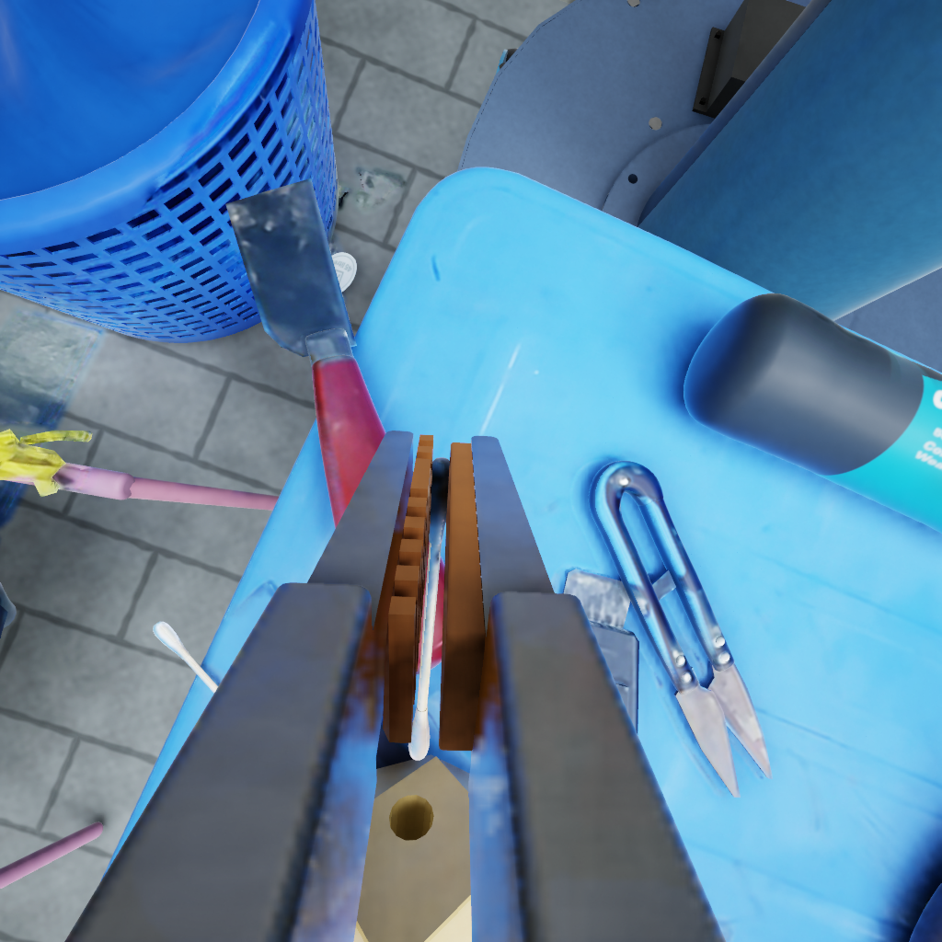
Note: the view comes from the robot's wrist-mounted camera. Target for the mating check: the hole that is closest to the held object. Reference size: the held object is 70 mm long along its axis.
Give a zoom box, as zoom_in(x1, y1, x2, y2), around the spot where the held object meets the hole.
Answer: zoom_in(300, 620, 620, 940)
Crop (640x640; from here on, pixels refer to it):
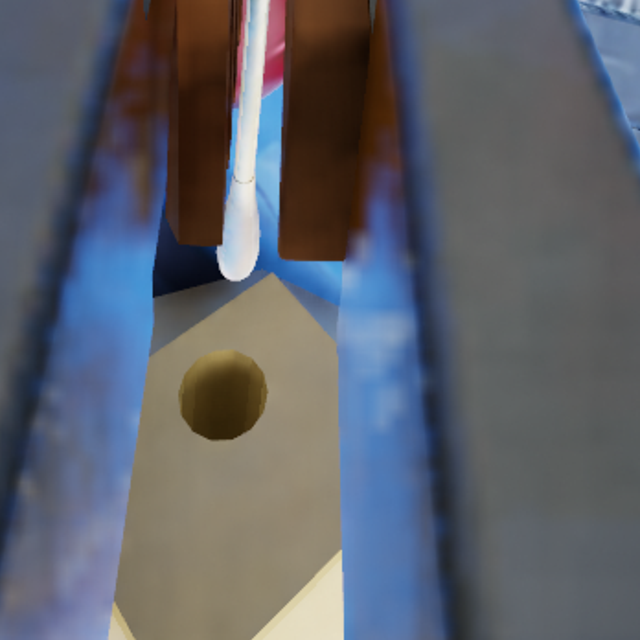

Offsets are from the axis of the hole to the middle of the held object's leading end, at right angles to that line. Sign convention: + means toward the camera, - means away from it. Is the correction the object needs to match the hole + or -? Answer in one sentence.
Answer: The correction is -.

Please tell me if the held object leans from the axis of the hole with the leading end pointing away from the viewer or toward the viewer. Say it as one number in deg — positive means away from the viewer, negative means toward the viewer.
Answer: 7

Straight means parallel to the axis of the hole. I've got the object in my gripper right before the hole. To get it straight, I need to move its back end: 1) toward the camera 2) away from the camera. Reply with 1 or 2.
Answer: 2

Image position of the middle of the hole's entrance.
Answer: (223,393)

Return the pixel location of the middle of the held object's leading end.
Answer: (236,270)

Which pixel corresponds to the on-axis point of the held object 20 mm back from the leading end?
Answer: (246,138)

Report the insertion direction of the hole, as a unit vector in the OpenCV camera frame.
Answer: [-0.10, 0.95, 0.30]

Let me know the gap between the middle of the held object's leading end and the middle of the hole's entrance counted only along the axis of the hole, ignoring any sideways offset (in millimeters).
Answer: 20.5 mm

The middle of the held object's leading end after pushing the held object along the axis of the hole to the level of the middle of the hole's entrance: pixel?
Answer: (223,408)

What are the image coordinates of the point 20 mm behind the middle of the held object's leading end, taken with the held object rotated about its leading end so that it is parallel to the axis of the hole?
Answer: (249,119)

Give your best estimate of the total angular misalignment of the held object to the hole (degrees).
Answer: 7°
